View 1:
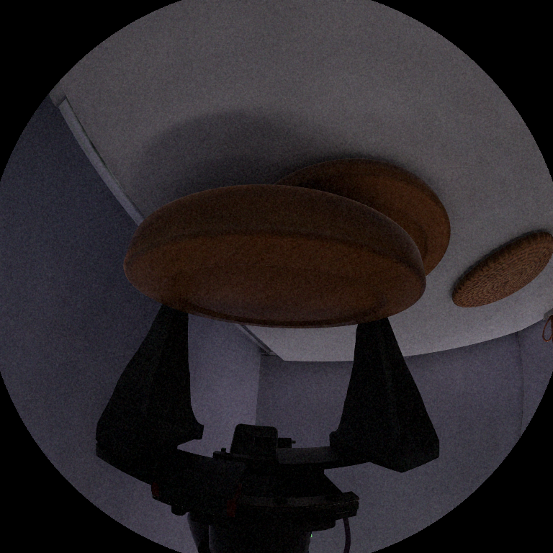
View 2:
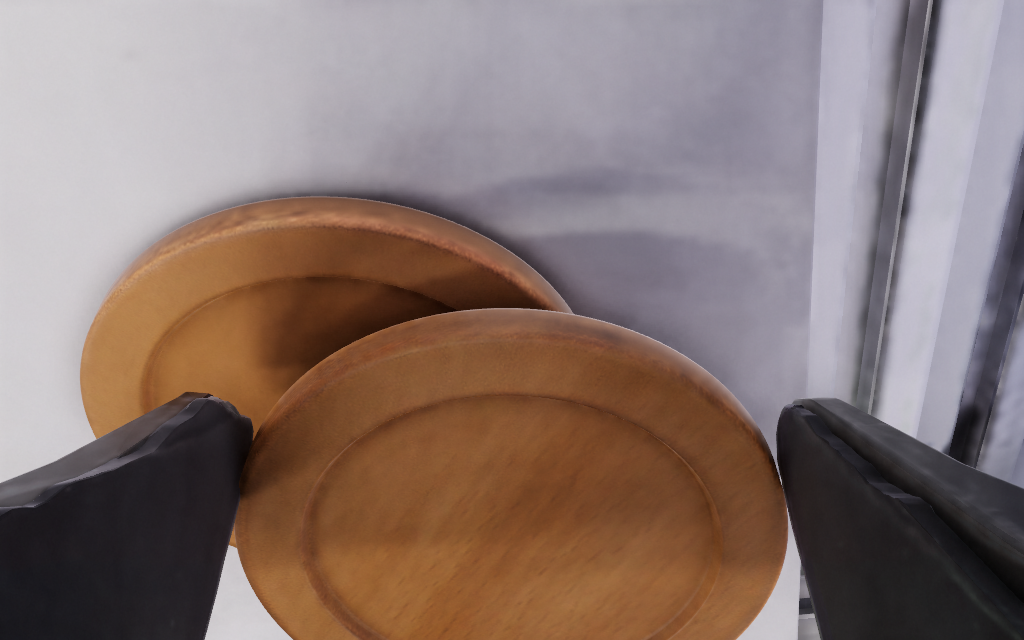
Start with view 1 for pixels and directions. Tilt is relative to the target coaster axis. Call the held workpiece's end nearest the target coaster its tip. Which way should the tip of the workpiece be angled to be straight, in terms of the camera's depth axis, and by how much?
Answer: Away from the camera, 7°

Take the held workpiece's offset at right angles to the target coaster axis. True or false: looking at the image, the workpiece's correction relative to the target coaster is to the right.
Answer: True

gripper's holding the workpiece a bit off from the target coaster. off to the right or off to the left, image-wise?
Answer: to the left

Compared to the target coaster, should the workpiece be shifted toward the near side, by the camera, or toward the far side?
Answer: Toward the far side, 13.3 mm.

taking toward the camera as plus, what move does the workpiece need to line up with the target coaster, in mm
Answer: -13.3 mm

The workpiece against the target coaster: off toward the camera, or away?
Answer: toward the camera
